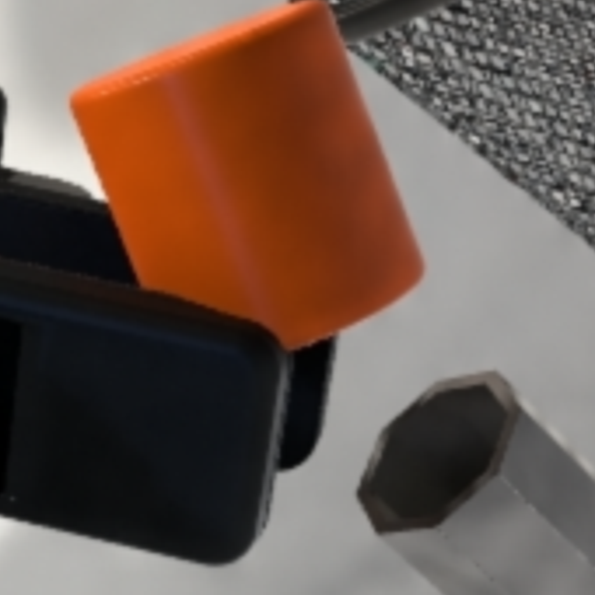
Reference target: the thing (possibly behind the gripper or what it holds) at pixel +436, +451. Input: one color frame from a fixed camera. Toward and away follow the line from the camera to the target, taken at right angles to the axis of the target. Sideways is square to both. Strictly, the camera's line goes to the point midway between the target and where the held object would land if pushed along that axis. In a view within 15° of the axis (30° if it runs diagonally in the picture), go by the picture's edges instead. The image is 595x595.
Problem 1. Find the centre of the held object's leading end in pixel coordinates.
(301, 321)
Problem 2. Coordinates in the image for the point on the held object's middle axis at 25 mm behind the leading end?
(200, 59)
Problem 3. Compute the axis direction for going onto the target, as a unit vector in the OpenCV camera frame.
[0.65, 0.61, 0.46]
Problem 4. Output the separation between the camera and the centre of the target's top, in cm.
21.0 cm
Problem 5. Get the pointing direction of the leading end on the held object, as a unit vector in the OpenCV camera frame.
[0.36, 0.92, 0.17]
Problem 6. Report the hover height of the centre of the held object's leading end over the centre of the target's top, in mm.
20 mm
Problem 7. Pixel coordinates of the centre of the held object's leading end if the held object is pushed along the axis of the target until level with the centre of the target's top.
(435, 451)
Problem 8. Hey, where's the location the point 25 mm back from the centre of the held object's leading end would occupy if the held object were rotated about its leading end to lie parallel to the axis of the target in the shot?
(115, 141)
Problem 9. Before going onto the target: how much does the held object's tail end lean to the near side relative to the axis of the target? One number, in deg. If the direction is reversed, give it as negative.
-18
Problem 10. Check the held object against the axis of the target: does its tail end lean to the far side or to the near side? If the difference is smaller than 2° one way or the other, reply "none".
Far side
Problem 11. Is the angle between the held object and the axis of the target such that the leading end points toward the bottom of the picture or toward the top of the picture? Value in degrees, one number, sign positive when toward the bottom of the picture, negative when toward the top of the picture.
24
